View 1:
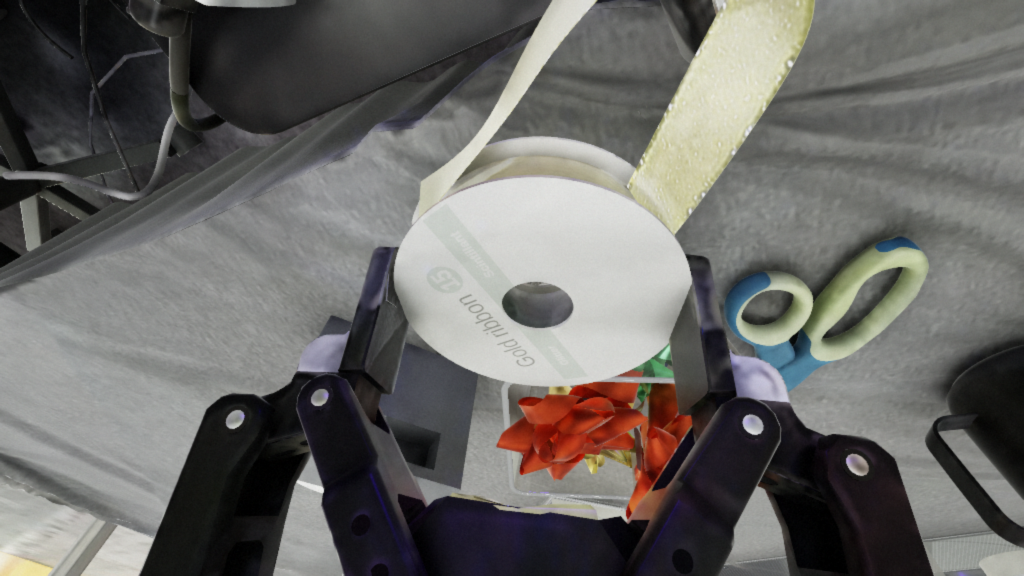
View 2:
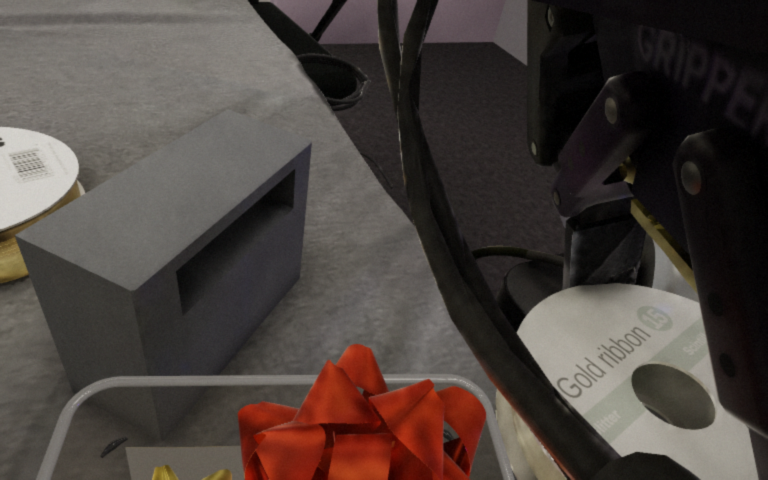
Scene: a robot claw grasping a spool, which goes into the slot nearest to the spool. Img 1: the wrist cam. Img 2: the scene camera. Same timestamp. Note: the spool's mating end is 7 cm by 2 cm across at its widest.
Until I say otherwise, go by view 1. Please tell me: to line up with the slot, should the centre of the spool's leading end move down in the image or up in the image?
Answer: Up
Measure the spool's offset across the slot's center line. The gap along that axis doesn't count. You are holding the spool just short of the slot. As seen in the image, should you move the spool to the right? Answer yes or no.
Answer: No
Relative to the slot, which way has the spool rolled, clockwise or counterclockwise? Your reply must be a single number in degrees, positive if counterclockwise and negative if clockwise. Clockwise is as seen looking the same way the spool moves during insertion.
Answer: -0.1
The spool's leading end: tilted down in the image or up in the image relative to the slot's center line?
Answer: Up
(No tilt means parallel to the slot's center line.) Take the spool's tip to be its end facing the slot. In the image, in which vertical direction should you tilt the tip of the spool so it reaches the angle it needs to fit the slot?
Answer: Down
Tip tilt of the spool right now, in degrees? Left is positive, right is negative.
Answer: -11.0°
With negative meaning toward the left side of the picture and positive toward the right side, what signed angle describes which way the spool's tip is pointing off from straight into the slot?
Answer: +11.0°
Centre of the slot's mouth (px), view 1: [375, 431]
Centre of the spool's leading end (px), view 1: [500, 357]
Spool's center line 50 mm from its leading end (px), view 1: [547, 262]
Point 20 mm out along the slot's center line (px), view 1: [386, 413]
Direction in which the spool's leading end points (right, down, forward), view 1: [-0.29, 0.67, 0.69]
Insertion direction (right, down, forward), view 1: [-0.47, 0.66, 0.58]
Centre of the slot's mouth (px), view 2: [244, 234]
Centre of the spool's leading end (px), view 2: [503, 380]
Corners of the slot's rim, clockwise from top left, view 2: [175, 271], [296, 167], [293, 208], [181, 317]
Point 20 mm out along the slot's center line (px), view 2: [292, 255]
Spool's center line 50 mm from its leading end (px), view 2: [690, 422]
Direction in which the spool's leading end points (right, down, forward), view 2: [-0.97, -0.19, 0.11]
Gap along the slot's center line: 100.0 mm
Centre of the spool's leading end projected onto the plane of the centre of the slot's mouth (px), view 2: [200, 247]
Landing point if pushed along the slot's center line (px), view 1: [413, 466]
